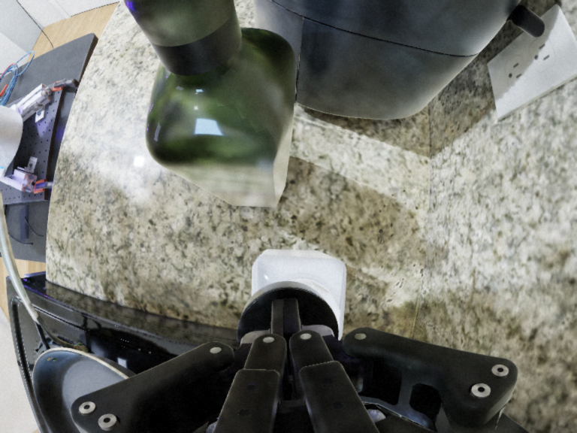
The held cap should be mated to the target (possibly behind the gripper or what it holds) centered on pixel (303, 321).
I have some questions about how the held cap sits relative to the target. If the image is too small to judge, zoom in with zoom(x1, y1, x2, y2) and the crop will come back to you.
zoom(200, 240, 370, 410)
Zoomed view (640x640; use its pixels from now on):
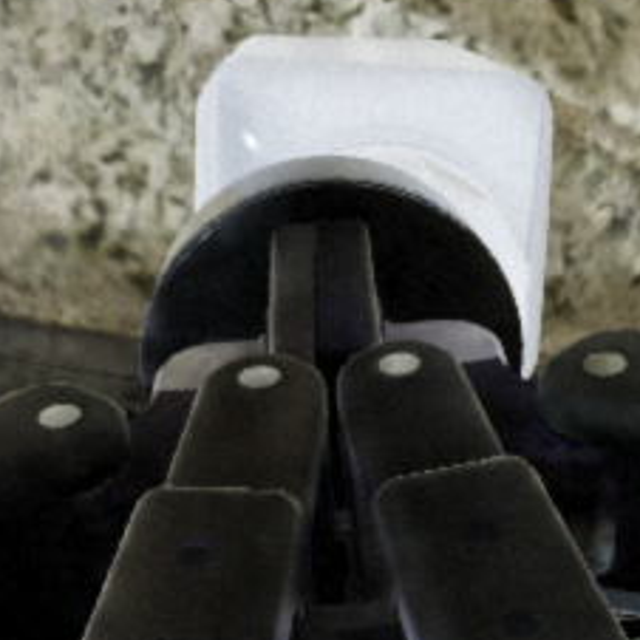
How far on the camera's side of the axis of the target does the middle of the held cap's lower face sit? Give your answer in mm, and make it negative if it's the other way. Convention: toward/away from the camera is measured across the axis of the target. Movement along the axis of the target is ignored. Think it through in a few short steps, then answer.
Leading end at [326, 320], target at [390, 307]
Gap along the axis ≈ 10.0 mm
Pushed straight on, it lands at [324, 300]
Its miss has a component of 18.7 px nearer to the camera
Scale that way ≈ 5.41 px/mm
Offset = 18.7 / 5.41 = 3.5 mm
Answer: +3.5
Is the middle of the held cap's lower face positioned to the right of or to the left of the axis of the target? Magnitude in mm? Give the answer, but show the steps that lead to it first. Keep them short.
Leading end at [326, 320], target at [390, 307]
Gap along the axis ≈ 10.0 mm
Pushed straight on, it lands at [324, 300]
Its miss has a component of 63.2 px to the left
Scale that way ≈ 5.88 px/mm
Offset = 63.2 / 5.88 = 10.7 mm
Answer: 10.7 mm left
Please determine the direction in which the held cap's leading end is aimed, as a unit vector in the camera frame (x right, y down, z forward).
[-0.06, 0.06, 1.00]
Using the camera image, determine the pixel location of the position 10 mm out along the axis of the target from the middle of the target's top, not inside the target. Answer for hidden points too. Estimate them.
[396, 327]
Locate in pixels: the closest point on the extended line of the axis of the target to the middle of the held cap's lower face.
[396, 327]
